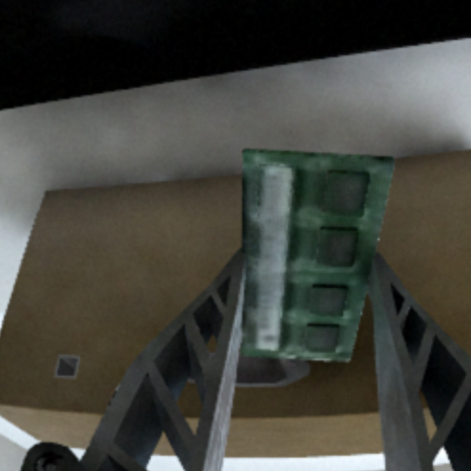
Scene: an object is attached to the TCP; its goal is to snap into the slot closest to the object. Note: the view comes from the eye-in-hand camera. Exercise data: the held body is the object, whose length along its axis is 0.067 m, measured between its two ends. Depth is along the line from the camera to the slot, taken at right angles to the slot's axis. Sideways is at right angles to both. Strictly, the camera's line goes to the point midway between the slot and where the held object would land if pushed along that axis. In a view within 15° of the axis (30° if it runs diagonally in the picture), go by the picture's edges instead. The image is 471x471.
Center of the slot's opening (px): (237, 369)
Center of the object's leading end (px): (295, 358)
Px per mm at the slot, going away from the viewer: 3.1
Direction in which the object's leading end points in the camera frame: [-0.04, 0.84, 0.54]
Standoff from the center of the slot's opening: 14 mm
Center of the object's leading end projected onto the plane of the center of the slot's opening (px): (303, 377)
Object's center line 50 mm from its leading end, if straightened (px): (254, 256)
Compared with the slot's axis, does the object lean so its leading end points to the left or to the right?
Left
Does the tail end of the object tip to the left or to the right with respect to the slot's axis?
Right
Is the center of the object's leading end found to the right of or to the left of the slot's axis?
Right
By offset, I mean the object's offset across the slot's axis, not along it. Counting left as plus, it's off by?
-15 mm
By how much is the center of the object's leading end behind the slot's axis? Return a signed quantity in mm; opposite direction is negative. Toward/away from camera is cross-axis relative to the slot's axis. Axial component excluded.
-12
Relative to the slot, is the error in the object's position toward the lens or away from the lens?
Toward the lens
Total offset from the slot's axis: 19 mm
